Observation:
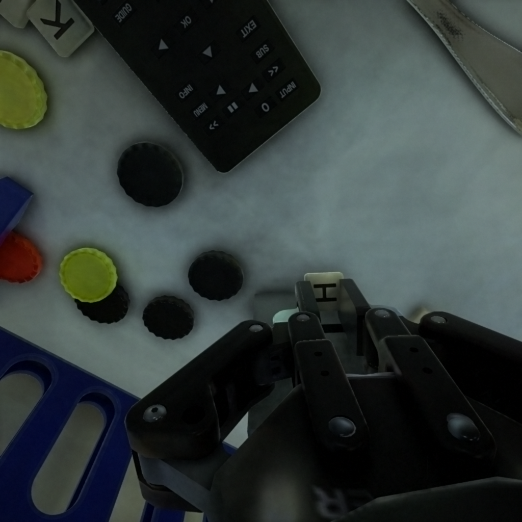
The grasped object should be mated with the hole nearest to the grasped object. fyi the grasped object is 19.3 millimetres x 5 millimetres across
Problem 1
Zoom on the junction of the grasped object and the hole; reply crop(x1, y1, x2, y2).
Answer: crop(260, 240, 370, 350)
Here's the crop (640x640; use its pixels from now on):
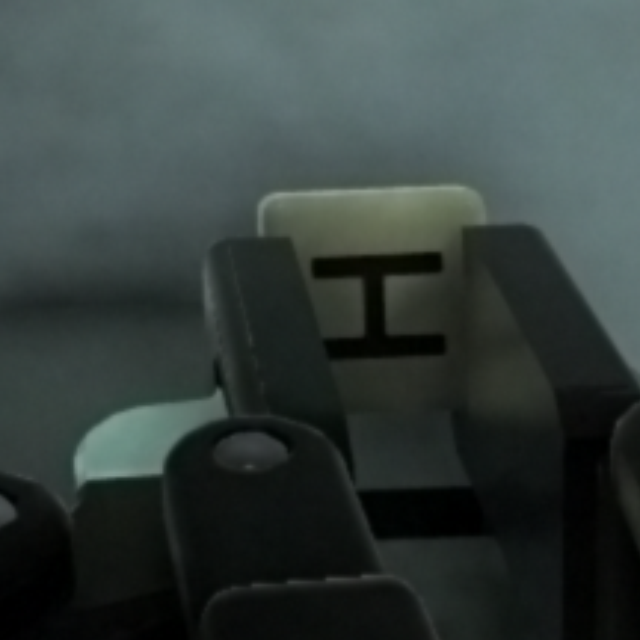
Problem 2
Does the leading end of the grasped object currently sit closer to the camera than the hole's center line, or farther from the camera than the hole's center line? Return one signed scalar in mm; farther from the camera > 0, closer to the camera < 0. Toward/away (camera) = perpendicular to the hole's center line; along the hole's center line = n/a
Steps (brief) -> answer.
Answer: Leading end at (377, 409), hole at (376, 514)
Gap along the axis ≈ 12.0 mm
Pushed straight in, it lands at (373, 515)
Its miss has a component of 1.5 px closer to the camera
Scale that way ≈ 7.28 px/mm
Offset = 1.5 / 7.28 = 0.2 mm
Final answer: -0.2
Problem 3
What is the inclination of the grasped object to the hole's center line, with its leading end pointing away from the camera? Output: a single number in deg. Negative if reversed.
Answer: -26
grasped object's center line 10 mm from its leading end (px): (373, 296)
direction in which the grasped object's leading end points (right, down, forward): [0.04, 1.00, 0.04]
